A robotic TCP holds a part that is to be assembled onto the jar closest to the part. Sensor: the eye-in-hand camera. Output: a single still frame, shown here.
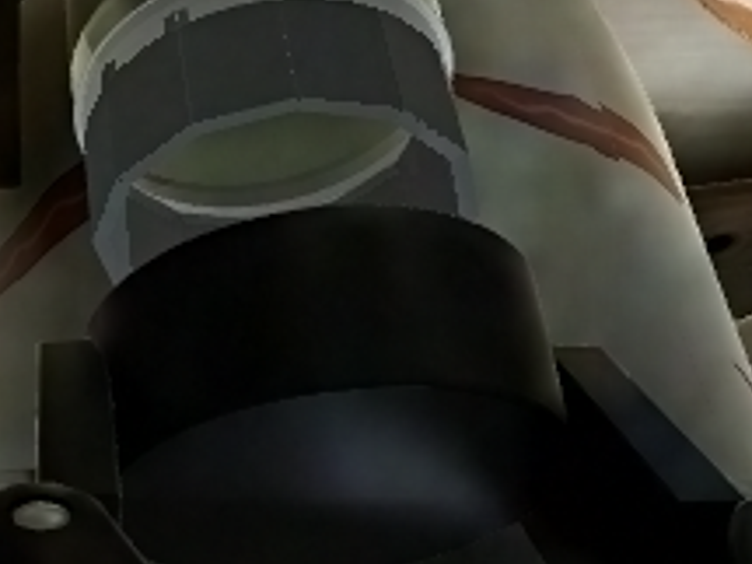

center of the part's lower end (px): (304, 330)
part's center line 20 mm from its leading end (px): (332, 497)
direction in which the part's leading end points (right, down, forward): [-0.03, -0.82, 0.57]
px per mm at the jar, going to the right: 8.8
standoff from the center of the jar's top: 12 mm
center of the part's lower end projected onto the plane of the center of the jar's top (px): (289, 243)
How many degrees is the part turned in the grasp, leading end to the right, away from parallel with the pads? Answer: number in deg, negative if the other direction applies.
-2
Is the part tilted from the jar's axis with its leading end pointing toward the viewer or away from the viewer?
toward
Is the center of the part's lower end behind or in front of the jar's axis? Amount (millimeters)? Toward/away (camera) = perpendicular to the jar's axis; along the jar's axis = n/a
behind, 3 mm
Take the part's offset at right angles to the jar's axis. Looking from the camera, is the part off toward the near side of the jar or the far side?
Far side
